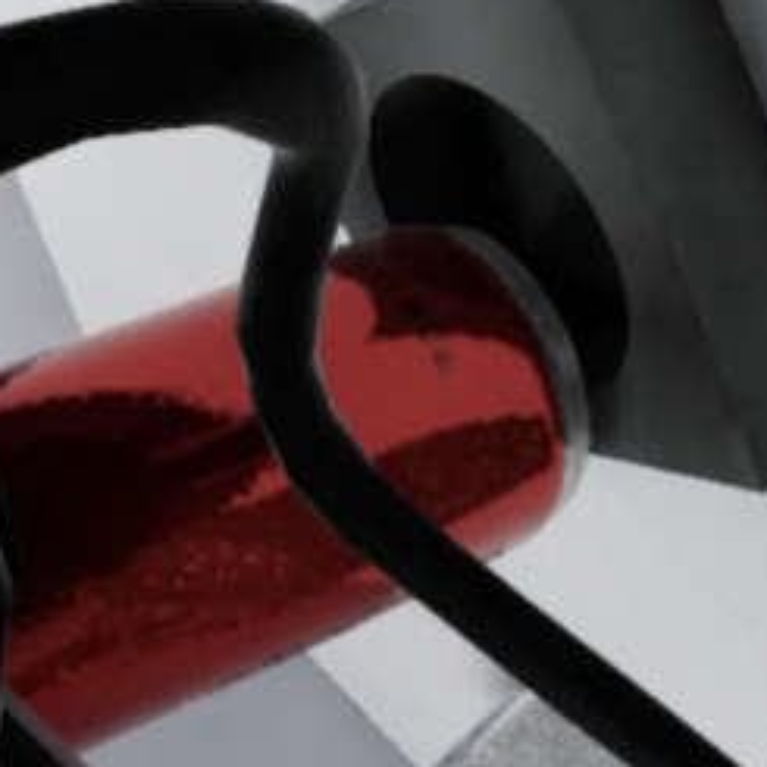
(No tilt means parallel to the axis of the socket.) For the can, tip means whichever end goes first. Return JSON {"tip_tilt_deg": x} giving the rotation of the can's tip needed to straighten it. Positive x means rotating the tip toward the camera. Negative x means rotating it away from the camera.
{"tip_tilt_deg": 5}

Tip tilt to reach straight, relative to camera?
5° toward the camera.

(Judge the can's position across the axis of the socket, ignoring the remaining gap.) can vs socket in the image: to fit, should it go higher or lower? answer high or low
high

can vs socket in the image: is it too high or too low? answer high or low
low

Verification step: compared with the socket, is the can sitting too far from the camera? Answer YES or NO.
YES

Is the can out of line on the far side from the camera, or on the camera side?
On the far side from the camera, 13.3 mm.

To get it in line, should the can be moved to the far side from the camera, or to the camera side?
To the camera side, 13.3 mm.

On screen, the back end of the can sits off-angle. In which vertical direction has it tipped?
Up

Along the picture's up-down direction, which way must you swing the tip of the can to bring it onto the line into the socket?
Upward

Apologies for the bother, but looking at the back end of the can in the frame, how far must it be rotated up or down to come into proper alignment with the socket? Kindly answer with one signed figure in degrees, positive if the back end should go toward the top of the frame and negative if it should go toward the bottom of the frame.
-12°
